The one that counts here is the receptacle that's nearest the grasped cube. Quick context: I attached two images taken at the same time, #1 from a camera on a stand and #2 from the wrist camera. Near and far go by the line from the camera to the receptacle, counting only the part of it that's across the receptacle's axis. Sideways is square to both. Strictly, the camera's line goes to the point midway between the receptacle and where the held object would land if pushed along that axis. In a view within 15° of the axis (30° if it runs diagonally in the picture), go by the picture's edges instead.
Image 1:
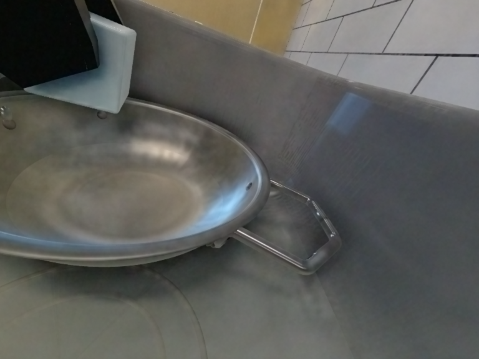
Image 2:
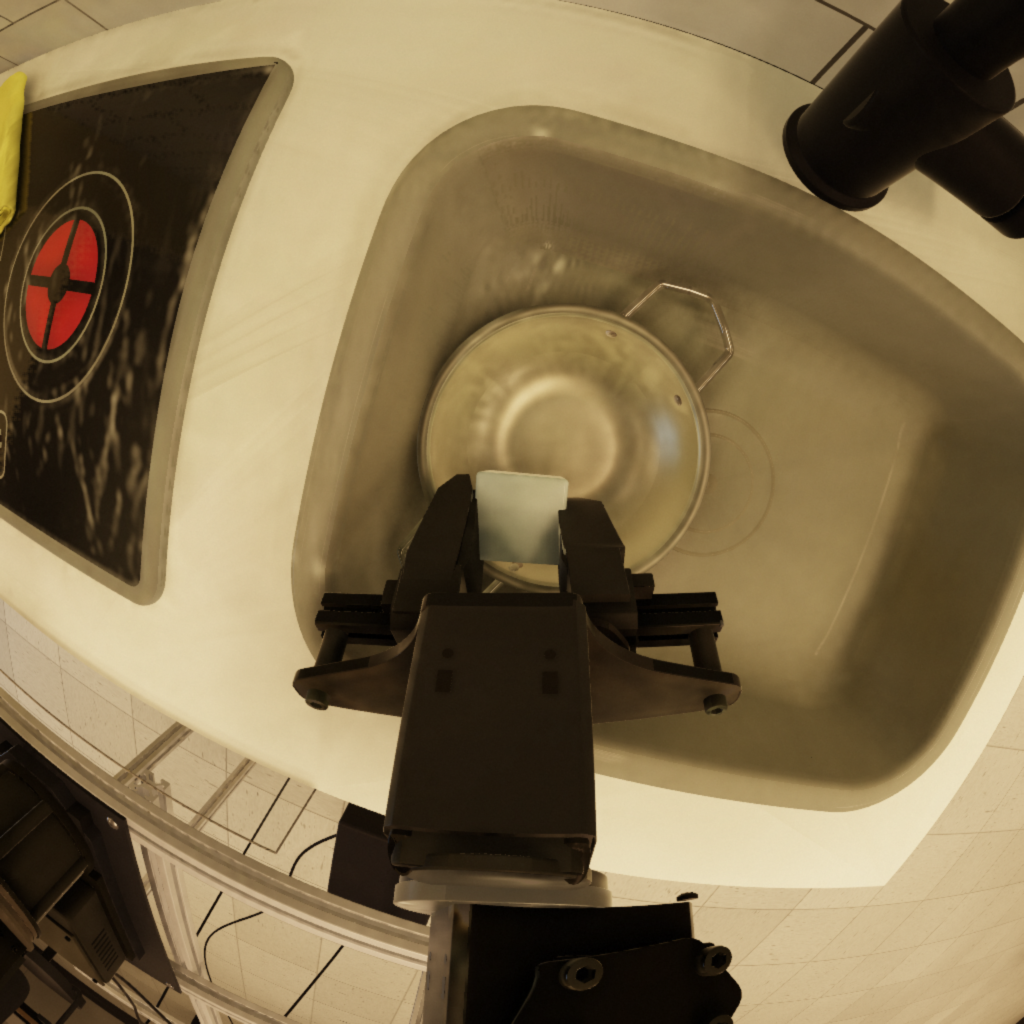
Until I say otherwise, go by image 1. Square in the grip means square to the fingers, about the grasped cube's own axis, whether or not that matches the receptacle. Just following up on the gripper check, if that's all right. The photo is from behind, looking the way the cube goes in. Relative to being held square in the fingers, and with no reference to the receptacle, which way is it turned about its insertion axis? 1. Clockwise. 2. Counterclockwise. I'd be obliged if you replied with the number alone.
1

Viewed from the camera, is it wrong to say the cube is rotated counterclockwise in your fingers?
Yes

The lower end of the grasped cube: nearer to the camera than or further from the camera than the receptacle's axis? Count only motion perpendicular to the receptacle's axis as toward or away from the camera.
Further

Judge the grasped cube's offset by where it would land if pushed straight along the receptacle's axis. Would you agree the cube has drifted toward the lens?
No

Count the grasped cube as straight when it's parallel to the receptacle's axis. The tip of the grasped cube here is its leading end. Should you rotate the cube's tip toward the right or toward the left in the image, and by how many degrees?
Toward the right, 4°

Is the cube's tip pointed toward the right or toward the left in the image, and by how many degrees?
Toward the left, 4°

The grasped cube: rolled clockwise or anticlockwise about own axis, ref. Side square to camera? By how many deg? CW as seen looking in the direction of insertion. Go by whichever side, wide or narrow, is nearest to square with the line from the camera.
Clockwise, 13°
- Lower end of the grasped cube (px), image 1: x=85, y=94
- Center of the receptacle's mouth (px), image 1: x=141, y=138
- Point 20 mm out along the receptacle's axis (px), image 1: x=145, y=79
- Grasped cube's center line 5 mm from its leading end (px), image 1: x=85, y=79
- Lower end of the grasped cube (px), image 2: x=523, y=509
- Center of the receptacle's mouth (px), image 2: x=563, y=451
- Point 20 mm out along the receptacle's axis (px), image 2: x=565, y=456
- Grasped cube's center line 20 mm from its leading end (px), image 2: x=520, y=517
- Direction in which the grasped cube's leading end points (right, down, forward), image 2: [0.06, -0.12, 0.99]
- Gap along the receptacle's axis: 8.1 mm
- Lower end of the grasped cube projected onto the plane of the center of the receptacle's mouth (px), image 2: x=524, y=505
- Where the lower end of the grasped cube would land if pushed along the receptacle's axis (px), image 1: x=87, y=116
